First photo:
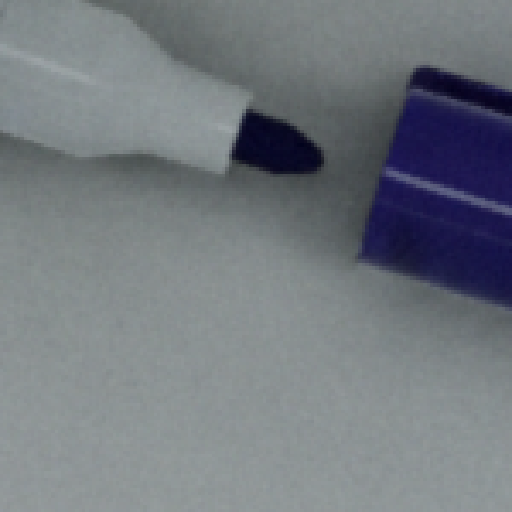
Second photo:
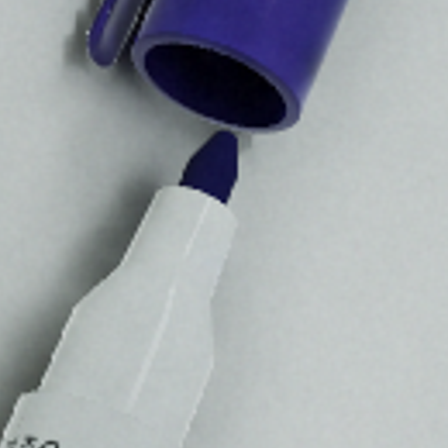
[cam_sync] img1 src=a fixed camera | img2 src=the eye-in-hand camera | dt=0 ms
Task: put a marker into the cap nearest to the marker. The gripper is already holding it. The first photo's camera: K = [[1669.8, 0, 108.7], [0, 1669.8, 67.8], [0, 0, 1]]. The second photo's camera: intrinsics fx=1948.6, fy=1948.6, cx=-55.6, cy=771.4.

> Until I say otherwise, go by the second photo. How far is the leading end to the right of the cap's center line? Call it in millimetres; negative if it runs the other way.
+2.6
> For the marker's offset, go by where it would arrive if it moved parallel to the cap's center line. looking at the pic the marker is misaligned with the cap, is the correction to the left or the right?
to the left
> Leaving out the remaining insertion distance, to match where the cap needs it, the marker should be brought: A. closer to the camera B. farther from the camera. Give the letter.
B
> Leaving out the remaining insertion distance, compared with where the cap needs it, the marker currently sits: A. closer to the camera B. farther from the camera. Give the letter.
A
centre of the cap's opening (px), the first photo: (382, 174)
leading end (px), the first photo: (324, 163)
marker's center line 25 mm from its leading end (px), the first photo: (41, 65)
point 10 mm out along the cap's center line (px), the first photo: (270, 139)
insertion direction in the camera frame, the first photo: [0.94, 0.29, -0.20]
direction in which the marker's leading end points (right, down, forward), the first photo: [0.94, 0.32, -0.12]
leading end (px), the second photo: (228, 131)
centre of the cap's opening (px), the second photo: (214, 86)
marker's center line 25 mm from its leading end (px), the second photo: (118, 397)
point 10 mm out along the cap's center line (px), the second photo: (169, 192)
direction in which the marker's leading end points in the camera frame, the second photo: [0.38, -0.92, 0.13]
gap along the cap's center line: 4.7 mm
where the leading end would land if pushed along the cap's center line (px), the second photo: (250, 81)
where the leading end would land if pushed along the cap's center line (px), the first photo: (379, 181)
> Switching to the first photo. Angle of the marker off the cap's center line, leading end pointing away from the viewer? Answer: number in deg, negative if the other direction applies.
+5
